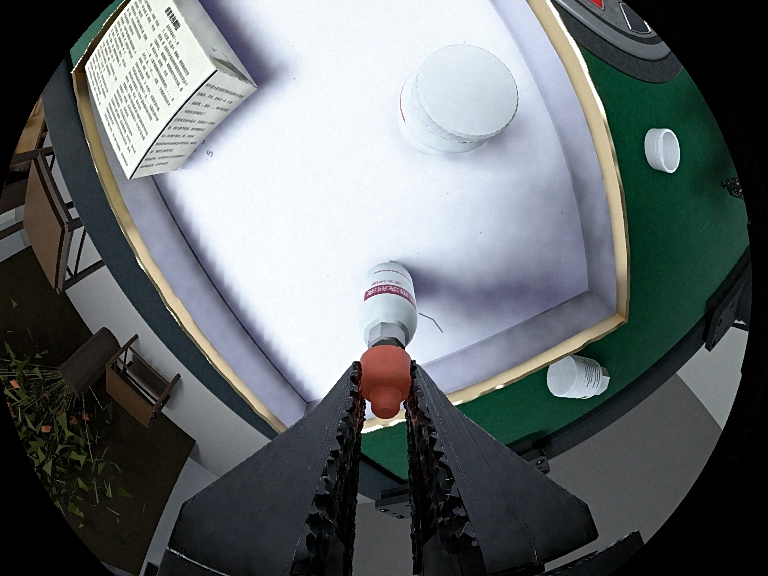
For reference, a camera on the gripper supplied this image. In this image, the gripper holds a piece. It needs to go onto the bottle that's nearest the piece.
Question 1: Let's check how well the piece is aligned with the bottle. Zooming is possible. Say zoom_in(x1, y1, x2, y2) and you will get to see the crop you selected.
zoom_in(350, 320, 460, 430)
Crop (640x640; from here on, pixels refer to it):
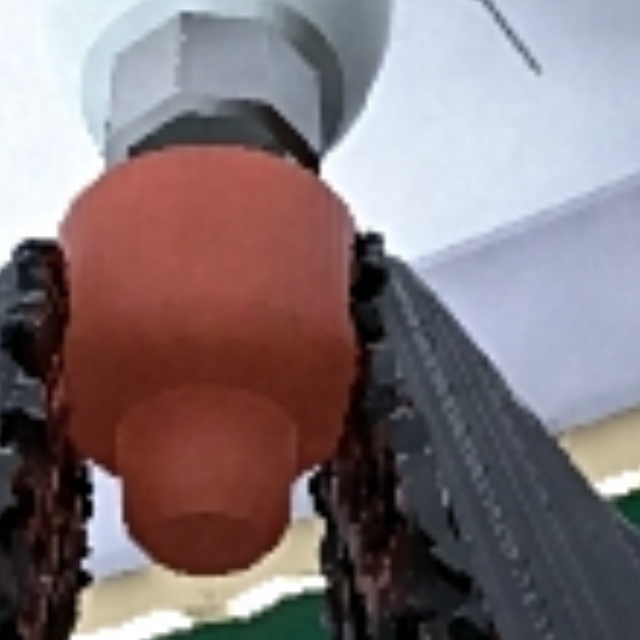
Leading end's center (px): (208, 254)
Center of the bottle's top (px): (210, 184)
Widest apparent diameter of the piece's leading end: 311 px
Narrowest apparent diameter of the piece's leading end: 207 px
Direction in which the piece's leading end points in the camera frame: [0.01, -0.52, 0.85]
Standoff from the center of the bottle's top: 4.3 mm
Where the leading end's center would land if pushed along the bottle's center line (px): (208, 209)

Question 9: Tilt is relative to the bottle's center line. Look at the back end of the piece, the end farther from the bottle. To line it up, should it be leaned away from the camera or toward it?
Toward it

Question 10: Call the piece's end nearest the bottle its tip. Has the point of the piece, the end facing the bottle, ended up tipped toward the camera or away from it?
Toward the camera

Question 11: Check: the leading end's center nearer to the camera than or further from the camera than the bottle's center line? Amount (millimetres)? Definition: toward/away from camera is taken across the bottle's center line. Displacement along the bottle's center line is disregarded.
Further, 2.0 mm

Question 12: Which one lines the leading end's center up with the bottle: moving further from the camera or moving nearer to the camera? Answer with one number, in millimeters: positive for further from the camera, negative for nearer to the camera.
-2.0
